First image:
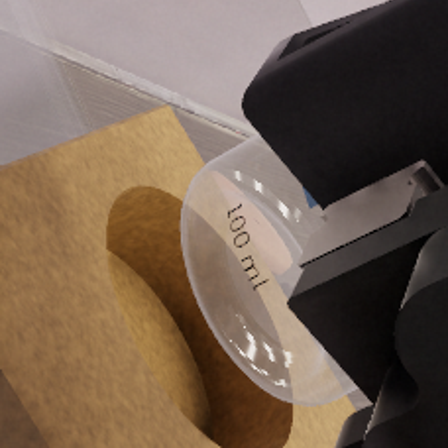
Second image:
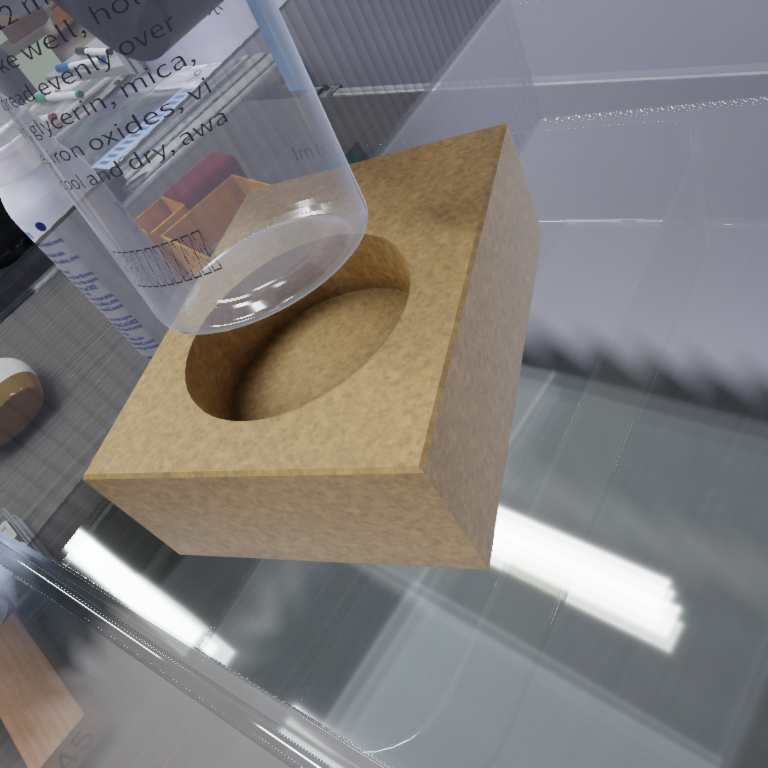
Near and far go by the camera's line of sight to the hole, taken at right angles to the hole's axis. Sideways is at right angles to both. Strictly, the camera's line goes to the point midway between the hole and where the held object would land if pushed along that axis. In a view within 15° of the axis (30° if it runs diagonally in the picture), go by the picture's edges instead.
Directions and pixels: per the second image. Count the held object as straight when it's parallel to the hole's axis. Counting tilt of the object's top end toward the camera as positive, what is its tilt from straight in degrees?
-6.5°
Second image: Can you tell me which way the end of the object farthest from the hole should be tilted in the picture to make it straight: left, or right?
Left
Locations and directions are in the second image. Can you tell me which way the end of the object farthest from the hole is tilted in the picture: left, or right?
Right
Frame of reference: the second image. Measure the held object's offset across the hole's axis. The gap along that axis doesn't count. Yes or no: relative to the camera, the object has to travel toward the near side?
Yes
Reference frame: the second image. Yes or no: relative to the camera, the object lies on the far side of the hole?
Yes
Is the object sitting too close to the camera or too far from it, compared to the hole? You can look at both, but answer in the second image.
Too far
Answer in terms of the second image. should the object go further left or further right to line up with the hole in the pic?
further left
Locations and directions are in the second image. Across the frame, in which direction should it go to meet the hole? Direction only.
left
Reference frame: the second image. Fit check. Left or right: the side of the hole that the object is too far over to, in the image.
Right
